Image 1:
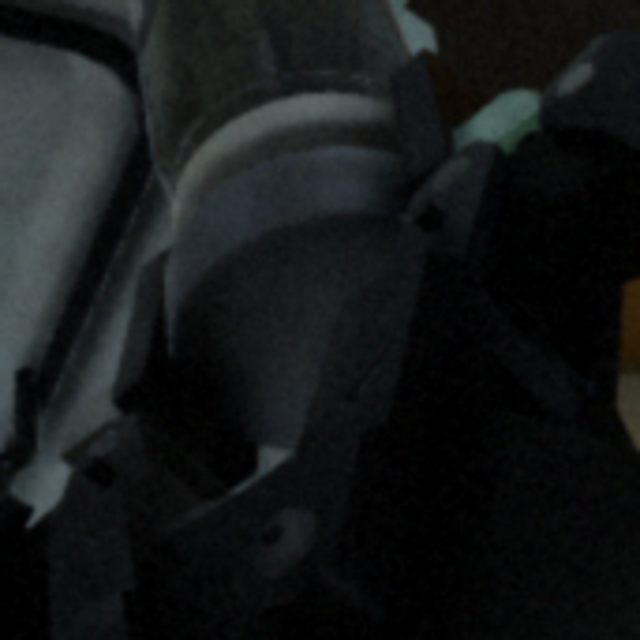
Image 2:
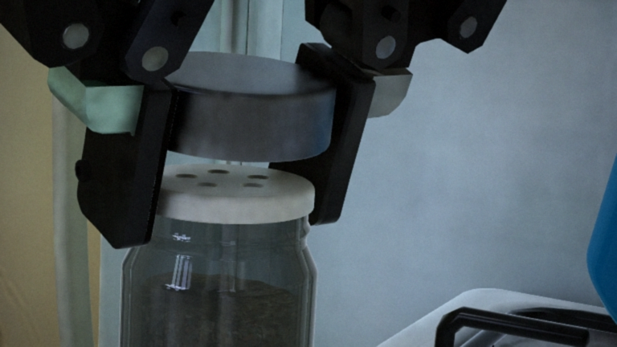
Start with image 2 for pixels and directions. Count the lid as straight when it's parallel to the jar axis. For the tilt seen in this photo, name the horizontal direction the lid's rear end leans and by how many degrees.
Right, 3°

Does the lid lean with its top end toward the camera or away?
toward

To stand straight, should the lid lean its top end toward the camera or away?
away

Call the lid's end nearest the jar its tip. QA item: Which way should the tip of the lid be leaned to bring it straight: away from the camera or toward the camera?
The tip should be leaned 5° toward the camera.
